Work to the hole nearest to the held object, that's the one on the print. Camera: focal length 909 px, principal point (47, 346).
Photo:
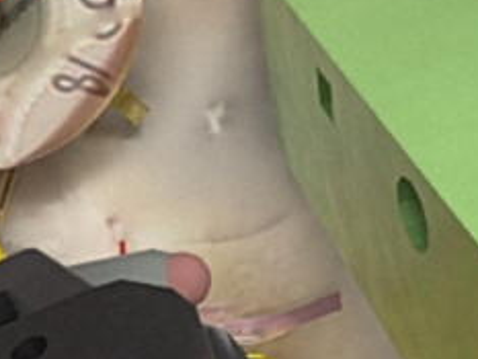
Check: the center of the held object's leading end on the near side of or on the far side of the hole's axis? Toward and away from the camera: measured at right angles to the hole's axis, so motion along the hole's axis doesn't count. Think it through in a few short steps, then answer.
Leading end at (208, 275), hole at (412, 215)
Gap along the axis ≈ 32.8 mm
Pushed straight in, it lands at (420, 214)
Its miss has a component of 7.9 px to the near side
Scale that way ≈ 2.02 px/mm
Offset = 7.9 / 2.02 = 3.9 mm
Final answer: Near side
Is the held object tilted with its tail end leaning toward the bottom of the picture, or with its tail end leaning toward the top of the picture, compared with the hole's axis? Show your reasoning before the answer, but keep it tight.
Leading end at (208, 275)
10 mm back along its center line: (149, 287)
If it were straight, that would be at (146, 293)
The difference has a component of 5.3 px toward the top of the picture
At about 6.29 px/mm, that's 5.3 / 6.29 = 0.8 mm
Its tail end leans asin(0.8 / 10) = 5° that way, so its leading end points toward the bottom of the picture
Final answer: Up
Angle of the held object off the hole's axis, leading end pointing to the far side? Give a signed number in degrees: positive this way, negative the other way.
-22
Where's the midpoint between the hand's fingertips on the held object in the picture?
(19, 294)
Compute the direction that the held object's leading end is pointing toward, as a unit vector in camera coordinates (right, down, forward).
[0.87, -0.15, -0.47]
